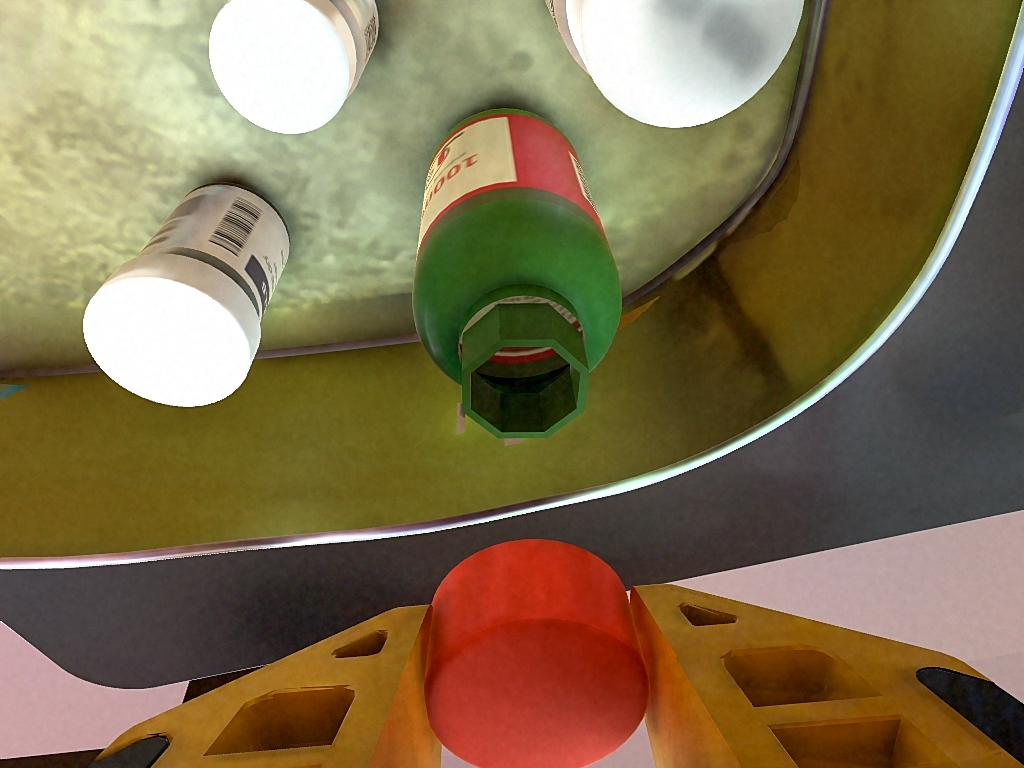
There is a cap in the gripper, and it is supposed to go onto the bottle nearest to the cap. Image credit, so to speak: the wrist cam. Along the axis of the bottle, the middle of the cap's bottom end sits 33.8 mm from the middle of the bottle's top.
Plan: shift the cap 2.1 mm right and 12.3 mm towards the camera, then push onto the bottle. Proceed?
No. Swing the cap's back end 11 deg away from the camera, pivoting on its leading end. Then make that move, and slide it straight on.
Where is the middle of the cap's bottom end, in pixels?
(529, 616)
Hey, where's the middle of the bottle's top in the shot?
(524, 392)
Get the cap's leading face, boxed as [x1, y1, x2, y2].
[430, 537, 628, 685]
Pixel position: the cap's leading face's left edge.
(430, 625)
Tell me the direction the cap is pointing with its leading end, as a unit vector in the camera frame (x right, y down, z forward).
[-0.04, -0.44, 0.90]
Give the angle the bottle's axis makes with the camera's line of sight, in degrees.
39 deg
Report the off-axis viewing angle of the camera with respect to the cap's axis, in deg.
45 deg
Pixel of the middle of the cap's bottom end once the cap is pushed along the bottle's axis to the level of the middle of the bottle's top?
(516, 447)
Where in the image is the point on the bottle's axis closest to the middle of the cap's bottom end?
(540, 557)
